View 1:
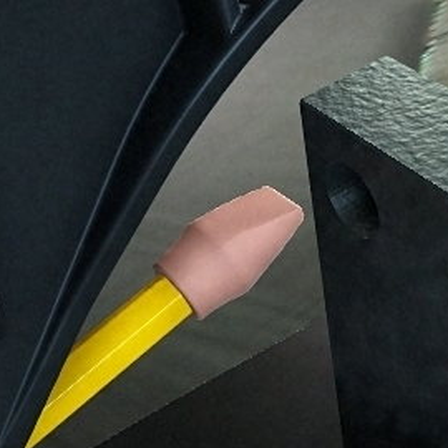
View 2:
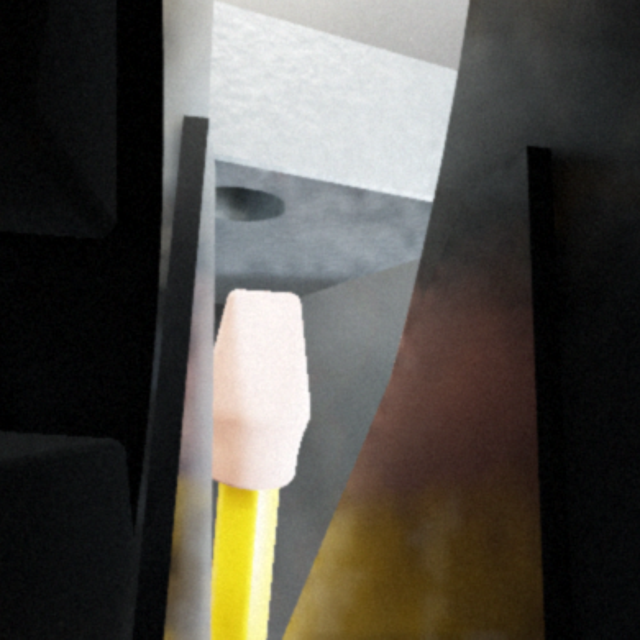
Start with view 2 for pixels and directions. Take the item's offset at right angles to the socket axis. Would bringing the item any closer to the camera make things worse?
Yes

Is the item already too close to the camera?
Yes

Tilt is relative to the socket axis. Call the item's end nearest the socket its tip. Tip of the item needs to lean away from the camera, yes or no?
Yes

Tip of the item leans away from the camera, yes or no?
No

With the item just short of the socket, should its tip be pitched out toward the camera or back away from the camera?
Back away from the camera

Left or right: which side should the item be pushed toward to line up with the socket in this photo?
left
